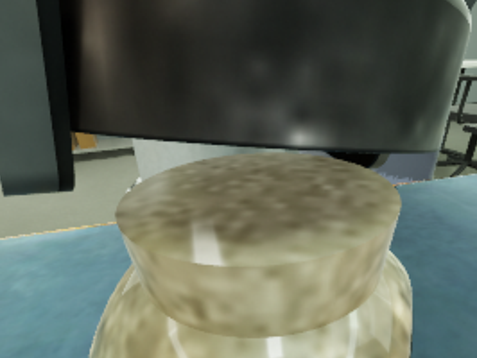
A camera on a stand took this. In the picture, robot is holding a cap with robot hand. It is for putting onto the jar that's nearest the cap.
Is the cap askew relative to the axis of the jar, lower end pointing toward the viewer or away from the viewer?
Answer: Toward
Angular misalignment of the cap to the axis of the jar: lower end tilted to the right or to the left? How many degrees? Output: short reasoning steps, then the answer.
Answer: Lower end at [249, 135]
10 mm back along its center line: [251, 75]
If it were straight, that would be at [245, 75]
The difference has a component of 6.1 px to the right
At about 5.71 px/mm, that's 6.1 / 5.71 = 1.1 mm
Its top leans asin(1.1 / 10) = 6° that way, so its lower end points to the left
Answer: 6° left
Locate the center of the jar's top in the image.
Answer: [257, 188]
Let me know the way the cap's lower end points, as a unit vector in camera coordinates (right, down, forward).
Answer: [-0.06, 0.92, 0.38]
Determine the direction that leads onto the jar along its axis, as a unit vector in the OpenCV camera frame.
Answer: [0.04, 0.84, 0.54]
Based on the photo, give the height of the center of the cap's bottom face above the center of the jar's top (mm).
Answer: 10.0
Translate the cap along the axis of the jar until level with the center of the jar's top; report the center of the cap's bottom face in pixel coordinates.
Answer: [252, 185]
